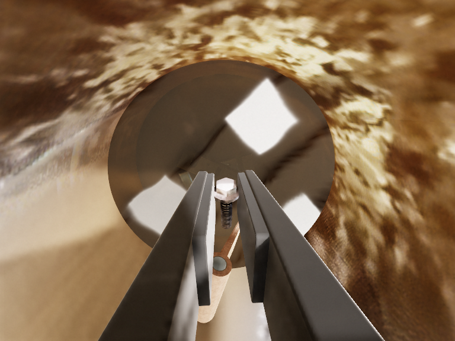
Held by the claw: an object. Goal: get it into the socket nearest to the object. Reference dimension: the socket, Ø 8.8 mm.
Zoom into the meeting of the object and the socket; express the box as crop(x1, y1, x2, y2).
crop(150, 170, 300, 320)
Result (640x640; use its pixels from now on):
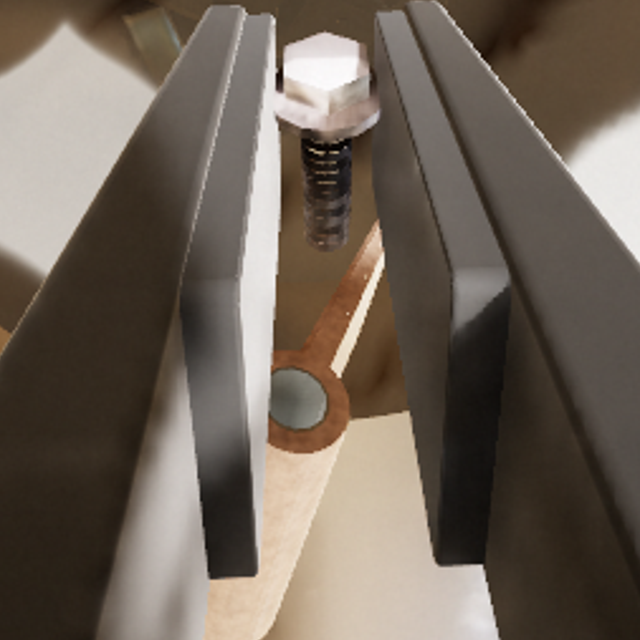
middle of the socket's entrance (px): [294, 397]
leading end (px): [327, 236]
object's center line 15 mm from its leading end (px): [326, 149]
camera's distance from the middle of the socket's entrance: 10.4 cm
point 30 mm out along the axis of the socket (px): [355, 217]
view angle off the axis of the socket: 41°
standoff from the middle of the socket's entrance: 24.6 mm
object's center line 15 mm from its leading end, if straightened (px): [359, 134]
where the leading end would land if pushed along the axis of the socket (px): [280, 379]
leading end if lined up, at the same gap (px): [343, 253]

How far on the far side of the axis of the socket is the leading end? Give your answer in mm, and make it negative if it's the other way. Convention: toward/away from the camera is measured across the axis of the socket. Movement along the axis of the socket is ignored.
+1.9

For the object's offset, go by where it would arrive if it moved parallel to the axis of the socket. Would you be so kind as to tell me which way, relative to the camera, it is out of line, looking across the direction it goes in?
Away from the camera

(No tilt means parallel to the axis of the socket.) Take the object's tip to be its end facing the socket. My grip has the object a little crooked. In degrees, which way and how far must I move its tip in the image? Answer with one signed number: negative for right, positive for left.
11°

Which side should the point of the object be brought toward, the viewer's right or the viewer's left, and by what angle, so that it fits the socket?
The viewer's left, 11°

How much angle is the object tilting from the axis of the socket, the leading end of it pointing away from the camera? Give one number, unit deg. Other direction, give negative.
+16

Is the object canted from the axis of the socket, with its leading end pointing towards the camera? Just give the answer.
no
